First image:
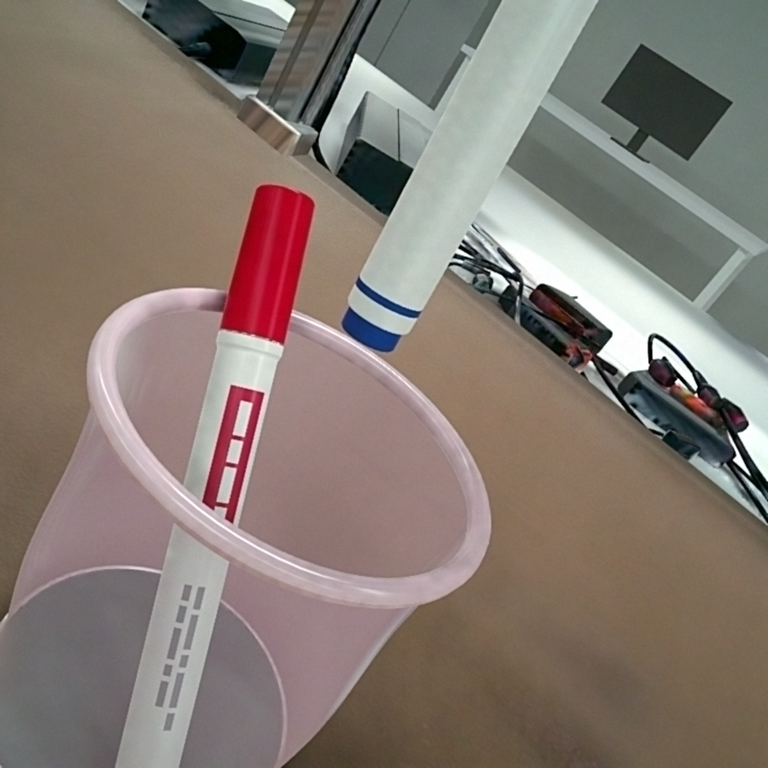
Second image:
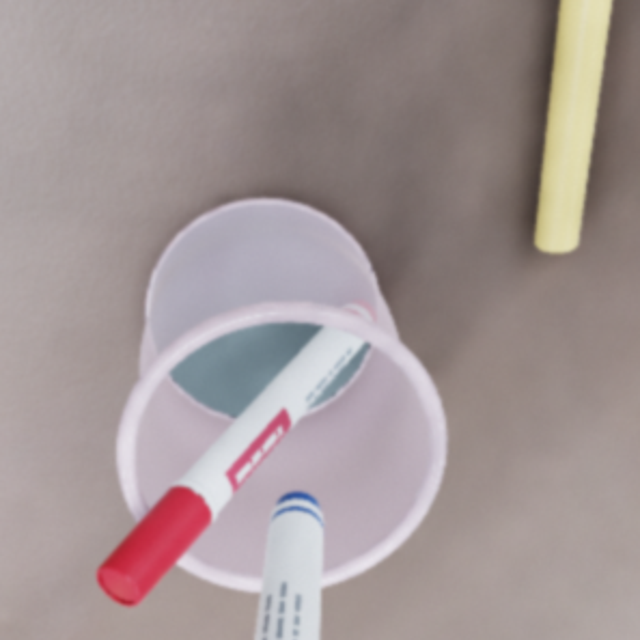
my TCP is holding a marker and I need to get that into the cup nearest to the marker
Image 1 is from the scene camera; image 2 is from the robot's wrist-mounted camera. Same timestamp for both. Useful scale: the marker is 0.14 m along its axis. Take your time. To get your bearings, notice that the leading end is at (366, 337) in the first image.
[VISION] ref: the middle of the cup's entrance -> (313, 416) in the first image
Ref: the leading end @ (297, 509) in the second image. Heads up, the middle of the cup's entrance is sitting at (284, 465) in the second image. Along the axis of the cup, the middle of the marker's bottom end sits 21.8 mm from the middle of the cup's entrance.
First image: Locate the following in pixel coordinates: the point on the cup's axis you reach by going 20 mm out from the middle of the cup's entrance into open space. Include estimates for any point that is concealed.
(360, 340)

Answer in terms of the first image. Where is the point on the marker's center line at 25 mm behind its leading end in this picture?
(430, 220)

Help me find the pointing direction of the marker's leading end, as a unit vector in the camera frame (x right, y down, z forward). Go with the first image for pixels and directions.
[-0.47, 0.83, 0.31]

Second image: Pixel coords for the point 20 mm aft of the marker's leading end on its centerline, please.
(293, 557)

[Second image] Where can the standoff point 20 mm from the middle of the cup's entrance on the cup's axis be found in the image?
(291, 506)

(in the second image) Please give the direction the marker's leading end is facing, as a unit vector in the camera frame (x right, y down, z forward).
[0.05, -0.63, 0.77]

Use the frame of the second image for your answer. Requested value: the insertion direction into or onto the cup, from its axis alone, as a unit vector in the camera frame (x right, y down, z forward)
[-0.10, -0.61, 0.78]

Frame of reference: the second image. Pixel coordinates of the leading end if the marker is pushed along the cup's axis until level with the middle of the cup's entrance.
(289, 465)

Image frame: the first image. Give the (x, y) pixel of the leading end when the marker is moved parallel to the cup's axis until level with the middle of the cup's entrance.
(313, 420)

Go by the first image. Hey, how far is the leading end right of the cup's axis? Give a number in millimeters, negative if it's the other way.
1

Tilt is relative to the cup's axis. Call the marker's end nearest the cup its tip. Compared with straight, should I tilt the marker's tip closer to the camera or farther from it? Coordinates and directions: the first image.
Farther from the camera.

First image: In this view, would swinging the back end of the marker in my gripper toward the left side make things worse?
Yes

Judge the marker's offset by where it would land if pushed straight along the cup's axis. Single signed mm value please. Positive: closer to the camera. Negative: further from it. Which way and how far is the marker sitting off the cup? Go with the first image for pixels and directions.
1

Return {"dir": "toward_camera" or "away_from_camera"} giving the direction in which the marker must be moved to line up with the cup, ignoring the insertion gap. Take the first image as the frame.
{"dir": "away_from_camera"}

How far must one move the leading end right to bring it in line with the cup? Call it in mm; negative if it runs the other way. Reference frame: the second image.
-1

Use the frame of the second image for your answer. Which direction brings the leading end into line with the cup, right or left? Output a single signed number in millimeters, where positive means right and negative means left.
-1
